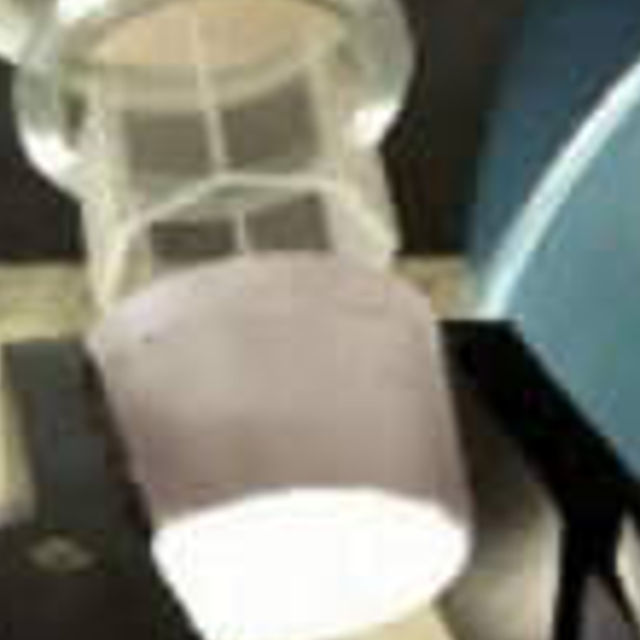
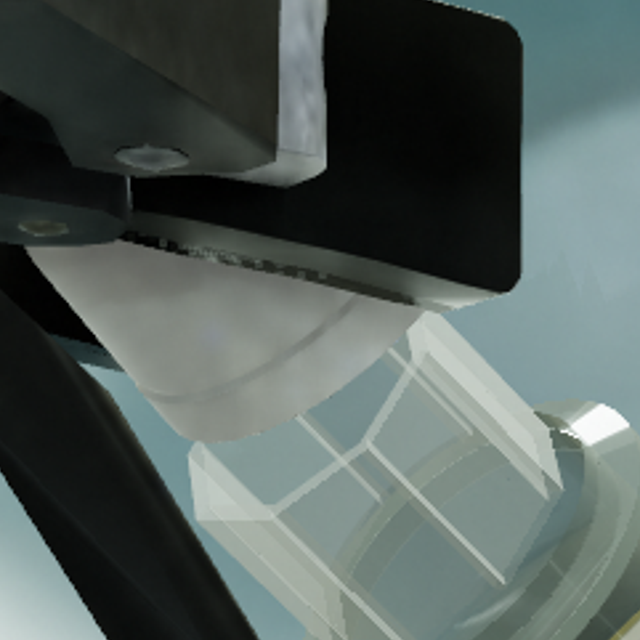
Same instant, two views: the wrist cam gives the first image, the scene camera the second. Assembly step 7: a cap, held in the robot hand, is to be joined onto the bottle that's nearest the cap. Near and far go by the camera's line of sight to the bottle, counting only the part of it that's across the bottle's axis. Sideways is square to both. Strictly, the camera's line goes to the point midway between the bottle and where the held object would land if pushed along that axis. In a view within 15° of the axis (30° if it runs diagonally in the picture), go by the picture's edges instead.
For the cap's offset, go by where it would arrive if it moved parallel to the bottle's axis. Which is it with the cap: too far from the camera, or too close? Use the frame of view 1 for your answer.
Too far from the camera, 9 mm.
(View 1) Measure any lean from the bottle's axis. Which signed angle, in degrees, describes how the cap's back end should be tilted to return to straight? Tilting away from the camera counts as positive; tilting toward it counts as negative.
-4°
